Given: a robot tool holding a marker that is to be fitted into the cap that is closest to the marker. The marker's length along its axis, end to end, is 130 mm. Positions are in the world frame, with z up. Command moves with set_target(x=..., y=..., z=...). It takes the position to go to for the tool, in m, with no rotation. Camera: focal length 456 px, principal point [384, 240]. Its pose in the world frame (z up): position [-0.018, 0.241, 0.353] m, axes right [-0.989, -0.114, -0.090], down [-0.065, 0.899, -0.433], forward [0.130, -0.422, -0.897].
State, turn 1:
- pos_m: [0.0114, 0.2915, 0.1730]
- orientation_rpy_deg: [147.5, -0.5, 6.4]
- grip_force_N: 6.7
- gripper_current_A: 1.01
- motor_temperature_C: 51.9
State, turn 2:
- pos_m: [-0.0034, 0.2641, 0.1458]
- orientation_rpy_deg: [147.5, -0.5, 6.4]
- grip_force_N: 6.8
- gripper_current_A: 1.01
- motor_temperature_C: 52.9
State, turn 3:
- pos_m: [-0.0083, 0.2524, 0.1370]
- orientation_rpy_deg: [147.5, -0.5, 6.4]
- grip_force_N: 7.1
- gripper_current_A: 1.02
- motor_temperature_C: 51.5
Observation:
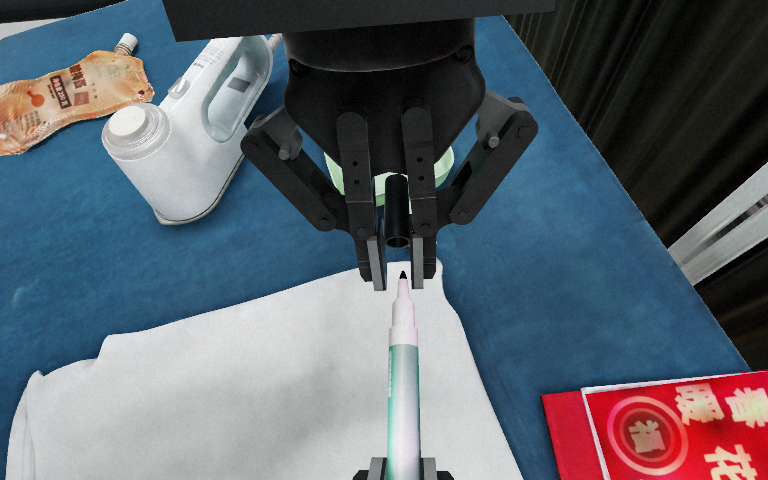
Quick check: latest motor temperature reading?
51.5 C

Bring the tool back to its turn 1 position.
set_target(x=0.0114, y=0.2915, z=0.1730)

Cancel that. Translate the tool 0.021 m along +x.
set_target(x=0.0127, y=0.2524, z=0.1370)
